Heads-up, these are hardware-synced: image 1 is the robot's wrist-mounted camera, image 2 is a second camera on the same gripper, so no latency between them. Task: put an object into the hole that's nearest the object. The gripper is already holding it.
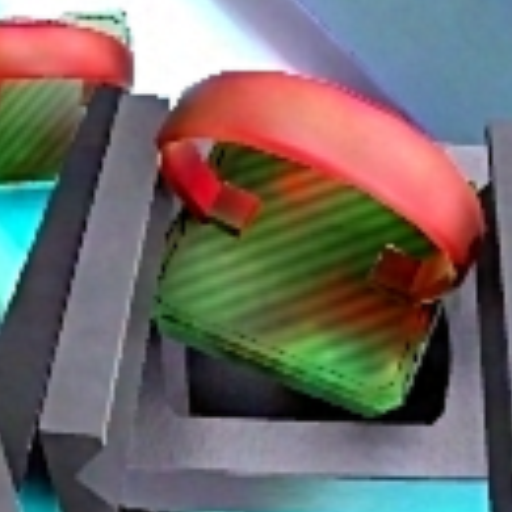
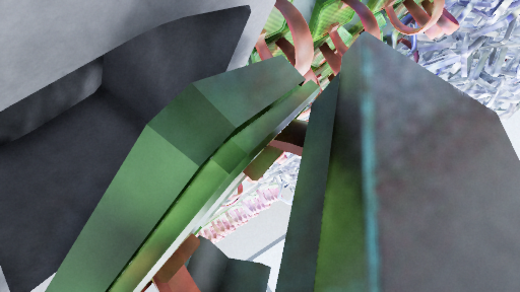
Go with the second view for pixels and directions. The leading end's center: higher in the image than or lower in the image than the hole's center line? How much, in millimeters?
Higher, 2.5 mm

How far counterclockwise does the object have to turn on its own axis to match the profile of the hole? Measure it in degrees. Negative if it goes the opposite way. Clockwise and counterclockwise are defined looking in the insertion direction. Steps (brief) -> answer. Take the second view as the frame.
Across its leading end, its midline runs from (117, 245) to (247, 62)
Matched to the hole, that would run from (143, 222) to (219, 77)
So it's rolled about 20° clockwise
Answer: 20

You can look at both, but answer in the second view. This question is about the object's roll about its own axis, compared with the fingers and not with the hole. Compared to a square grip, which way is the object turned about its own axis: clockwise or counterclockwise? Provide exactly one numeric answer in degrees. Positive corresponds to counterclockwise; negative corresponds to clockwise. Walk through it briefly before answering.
Across its leading end, its midline runs from (117, 245) to (247, 62)
Square in the fingers, that would run from (143, 222) to (219, 76)
So it's rolled about 19° clockwise
Answer: -19

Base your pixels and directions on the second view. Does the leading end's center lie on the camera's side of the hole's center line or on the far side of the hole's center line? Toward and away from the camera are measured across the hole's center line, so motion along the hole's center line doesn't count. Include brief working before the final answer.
The second view: leading end at (171, 169), hole at (132, 156)
The first view: leading end at (311, 267), hole at (309, 297)
Let g be the gap along the axis, d the offset away from the second view's camera, and s the offset downward in the second view
s ≈ -2.5 mm
In the second view it looks 6.0 mm out along the axis: 0.94 g + 0.34 d + 0.01 s = 6.0
In the first view it looks 1.1 mm across the axis (right is positive): 0.94 d + 0.34 s = 1.1
Solving: g = 5.7 mm, d = 2.1 mm
Answer: Far side

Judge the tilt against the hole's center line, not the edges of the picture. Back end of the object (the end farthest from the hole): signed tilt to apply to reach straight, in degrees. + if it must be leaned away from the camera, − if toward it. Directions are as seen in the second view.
-4°

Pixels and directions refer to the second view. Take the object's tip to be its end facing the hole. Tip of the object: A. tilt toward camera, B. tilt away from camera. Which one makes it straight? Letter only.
B

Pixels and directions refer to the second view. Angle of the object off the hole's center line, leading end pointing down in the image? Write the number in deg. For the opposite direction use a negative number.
-1
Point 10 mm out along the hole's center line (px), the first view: (306, 276)
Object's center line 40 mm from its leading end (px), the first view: (317, 151)
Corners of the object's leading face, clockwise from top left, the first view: (239, 121), (479, 212), (394, 429), (136, 324)
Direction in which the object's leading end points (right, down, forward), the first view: [-0.11, 0.43, 0.89]
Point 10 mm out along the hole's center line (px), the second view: (178, 196)
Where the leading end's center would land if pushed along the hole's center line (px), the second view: (146, 148)
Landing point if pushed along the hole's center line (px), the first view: (313, 279)

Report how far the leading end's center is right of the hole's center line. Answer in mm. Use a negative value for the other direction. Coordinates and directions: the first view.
1.1

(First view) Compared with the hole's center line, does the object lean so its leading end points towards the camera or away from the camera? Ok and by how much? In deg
Towards, 1°
